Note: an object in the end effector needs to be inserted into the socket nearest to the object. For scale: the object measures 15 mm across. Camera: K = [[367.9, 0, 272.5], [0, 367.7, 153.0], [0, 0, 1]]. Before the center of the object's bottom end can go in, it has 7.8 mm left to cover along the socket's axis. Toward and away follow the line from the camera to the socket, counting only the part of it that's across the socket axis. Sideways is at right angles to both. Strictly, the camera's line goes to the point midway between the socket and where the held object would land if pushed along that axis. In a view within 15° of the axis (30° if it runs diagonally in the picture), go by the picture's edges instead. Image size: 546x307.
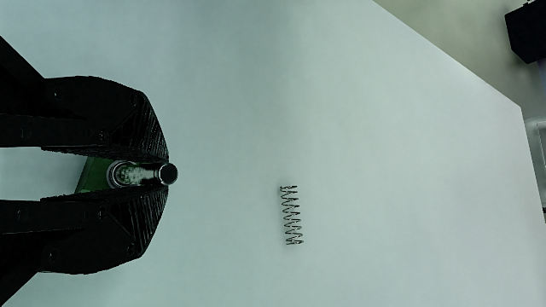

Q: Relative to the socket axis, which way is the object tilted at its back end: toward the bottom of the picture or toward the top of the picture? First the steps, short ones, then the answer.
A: Leading end at (123, 174)
50 mm back along its center line: (161, 173)
If it were straight, that would be at (157, 154)
The difference has a component of 18.6 px toward the bottom of the picture
At about 2.12 px/mm, that's 18.6 / 2.12 = 8.8 mm
Its back end leans asin(8.8 / 50) = 10° that way, so its leading end points toward the top of the picture
Answer: down
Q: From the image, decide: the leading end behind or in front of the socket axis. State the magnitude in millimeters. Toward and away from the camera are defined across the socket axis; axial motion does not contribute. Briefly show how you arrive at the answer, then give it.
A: Leading end at (123, 174), socket at (124, 176)
Gap along the axis ≈ 7.8 mm
Pushed straight in, it lands at (119, 177)
Its miss has a component of 5.0 px toward the viewer
Scale that way ≈ 1.69 px/mm
Offset = 5.0 / 1.69 = 3.0 mm
Answer: 3.0 mm in front
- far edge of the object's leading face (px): (135, 168)
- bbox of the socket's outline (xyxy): [108, 161, 140, 191]
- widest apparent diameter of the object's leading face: 27 px
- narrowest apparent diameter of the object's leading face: 26 px
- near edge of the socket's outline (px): (111, 184)
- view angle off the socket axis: 21 degrees
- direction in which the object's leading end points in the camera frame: [-0.66, 0.05, 0.75]
